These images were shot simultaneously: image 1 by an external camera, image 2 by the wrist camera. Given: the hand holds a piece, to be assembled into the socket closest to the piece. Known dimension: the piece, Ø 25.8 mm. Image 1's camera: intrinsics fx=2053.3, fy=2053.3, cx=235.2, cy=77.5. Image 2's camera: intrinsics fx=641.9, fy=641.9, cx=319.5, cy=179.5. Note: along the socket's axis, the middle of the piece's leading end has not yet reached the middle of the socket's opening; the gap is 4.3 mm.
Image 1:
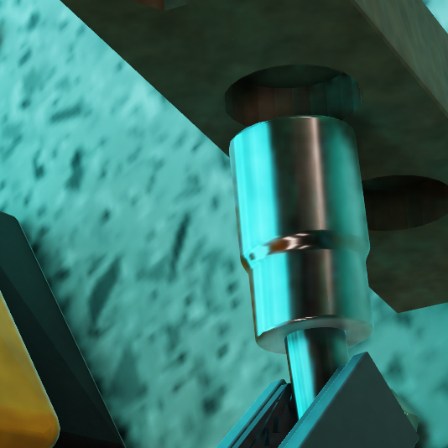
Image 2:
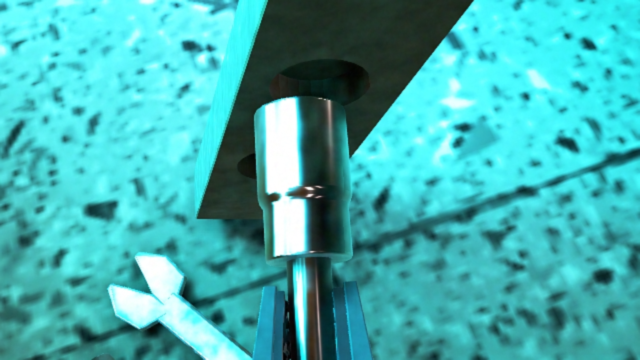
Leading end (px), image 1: (291, 139)
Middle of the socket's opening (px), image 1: (292, 99)
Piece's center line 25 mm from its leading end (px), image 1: (305, 254)
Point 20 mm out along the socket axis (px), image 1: (298, 188)
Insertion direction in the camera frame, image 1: [-0.04, -0.87, 0.49]
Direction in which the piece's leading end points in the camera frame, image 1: [-0.10, -0.91, 0.41]
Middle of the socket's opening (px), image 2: (320, 86)
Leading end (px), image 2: (299, 113)
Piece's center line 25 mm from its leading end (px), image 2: (305, 198)
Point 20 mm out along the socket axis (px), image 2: (326, 152)
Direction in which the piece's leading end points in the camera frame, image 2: [-0.07, -0.96, 0.27]
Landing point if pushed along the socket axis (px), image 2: (298, 100)
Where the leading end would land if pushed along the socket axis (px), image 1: (290, 121)
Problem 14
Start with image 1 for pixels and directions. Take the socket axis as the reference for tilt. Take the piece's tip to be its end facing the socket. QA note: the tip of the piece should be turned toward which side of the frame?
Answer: Right
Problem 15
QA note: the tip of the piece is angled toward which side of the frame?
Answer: Left
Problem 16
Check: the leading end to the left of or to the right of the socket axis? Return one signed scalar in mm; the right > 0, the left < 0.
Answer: -0.7
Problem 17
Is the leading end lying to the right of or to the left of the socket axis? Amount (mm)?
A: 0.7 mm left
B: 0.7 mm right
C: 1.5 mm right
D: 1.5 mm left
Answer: A
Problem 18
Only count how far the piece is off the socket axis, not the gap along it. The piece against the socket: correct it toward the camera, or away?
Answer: toward the camera
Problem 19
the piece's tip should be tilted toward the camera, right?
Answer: no
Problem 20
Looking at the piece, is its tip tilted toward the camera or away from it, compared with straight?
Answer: toward
